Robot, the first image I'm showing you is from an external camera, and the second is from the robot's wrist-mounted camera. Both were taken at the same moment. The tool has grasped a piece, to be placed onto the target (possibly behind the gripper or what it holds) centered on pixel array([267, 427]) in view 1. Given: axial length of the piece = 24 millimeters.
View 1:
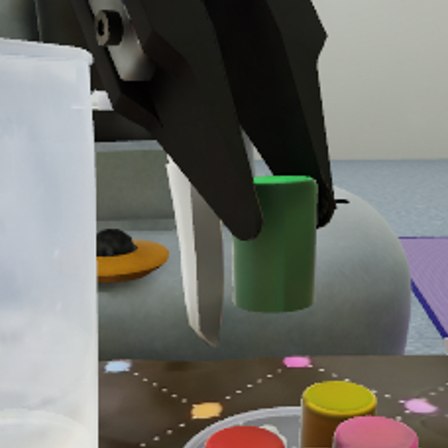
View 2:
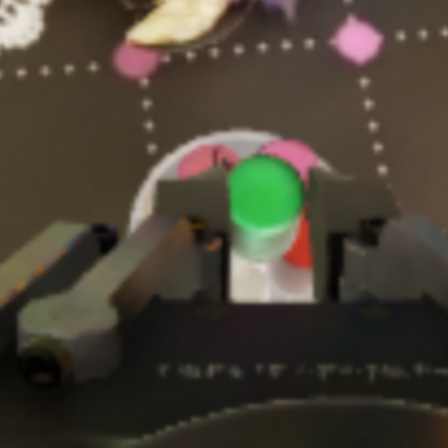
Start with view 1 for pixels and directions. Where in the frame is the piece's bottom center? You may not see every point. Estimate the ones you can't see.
(273, 301)
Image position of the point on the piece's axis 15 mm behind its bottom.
(273, 225)
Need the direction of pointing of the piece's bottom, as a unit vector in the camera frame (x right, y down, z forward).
[0.05, 0.91, 0.40]
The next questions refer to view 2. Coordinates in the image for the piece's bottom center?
(259, 225)
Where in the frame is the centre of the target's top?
(248, 276)
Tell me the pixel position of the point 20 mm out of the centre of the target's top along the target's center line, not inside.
(254, 249)
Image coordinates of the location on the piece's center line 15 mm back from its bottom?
(262, 204)
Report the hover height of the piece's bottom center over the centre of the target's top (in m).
0.0306 m
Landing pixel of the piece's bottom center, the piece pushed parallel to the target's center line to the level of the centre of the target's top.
(249, 269)
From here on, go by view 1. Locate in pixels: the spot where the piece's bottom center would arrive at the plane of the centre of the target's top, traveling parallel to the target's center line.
(271, 431)
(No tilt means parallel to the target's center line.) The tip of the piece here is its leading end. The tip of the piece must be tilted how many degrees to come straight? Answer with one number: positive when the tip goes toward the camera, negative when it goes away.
-4°
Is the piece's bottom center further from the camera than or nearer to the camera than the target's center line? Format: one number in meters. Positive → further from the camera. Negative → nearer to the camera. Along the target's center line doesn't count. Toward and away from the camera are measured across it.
-0.0015
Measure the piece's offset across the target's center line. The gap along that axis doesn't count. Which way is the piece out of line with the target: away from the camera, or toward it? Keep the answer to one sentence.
It is out of line toward the camera.
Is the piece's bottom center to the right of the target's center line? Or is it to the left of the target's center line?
right
